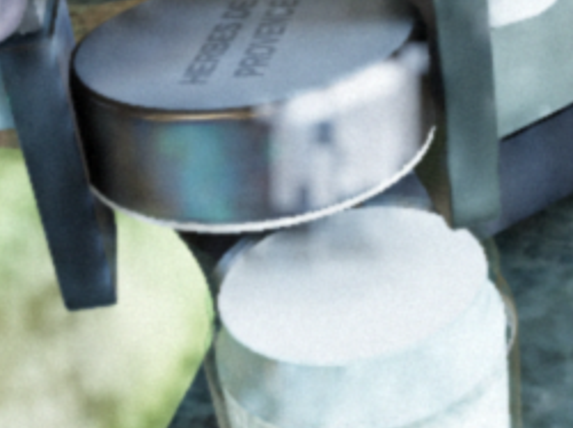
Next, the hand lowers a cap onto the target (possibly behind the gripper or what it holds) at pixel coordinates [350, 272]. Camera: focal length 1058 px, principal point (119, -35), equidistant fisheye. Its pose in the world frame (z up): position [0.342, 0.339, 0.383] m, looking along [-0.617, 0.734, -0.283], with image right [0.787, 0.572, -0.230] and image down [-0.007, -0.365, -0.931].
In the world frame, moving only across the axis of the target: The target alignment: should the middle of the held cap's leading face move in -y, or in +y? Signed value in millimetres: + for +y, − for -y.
4
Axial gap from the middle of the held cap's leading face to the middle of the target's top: 22 mm
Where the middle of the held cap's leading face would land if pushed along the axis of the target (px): (286, 279)
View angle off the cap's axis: 63°
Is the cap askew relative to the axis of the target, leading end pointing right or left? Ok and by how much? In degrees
Left, 3°
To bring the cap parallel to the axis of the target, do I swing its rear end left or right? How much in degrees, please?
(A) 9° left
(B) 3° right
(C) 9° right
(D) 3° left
D
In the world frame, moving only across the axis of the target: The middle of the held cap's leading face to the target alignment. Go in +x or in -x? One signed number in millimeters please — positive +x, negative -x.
8
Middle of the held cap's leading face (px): (258, 137)
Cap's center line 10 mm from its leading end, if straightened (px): (243, 66)
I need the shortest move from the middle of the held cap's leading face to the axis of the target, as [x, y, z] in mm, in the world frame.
[8.0, 3.5, 0.0]
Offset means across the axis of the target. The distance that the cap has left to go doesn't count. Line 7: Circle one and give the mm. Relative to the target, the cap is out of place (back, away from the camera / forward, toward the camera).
Back, away from the camera, 1 mm
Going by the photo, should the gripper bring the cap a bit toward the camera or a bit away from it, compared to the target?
A bit toward the camera, 1 mm.
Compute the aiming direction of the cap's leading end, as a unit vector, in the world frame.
[-0.05, -0.03, -1.00]
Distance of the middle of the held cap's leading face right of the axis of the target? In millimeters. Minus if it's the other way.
-9
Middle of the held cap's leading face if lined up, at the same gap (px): (326, 128)
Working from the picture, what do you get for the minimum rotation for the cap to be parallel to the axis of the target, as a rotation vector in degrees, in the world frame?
[2, -3, 0]
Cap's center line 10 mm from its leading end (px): (248, 65)
